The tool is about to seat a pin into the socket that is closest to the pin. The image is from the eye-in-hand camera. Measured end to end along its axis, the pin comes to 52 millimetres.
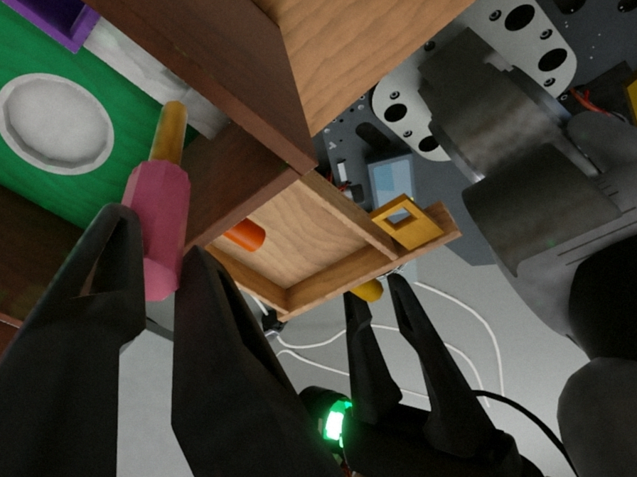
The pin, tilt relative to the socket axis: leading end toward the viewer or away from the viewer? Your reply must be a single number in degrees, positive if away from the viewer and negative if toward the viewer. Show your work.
If it were straight, the pin would be seen about 30° from end-on
It's seen about 30° from end-on
Its back end leans 30 - 30 = 0°
Final answer: 0
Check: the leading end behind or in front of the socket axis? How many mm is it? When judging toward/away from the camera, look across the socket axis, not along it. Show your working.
Leading end at (175, 105), socket at (183, 70)
Gap along the axis ≈ 12.7 mm
Pushed straight in, it lands at (180, 82)
Its miss has a component of 12.3 px away from the viewer
Scale that way ≈ 3.53 px/mm
Offset = 12.3 / 3.53 = 3.5 mm
Final answer: 3.5 mm behind
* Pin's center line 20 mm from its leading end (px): (166, 154)
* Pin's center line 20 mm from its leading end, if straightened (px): (167, 154)
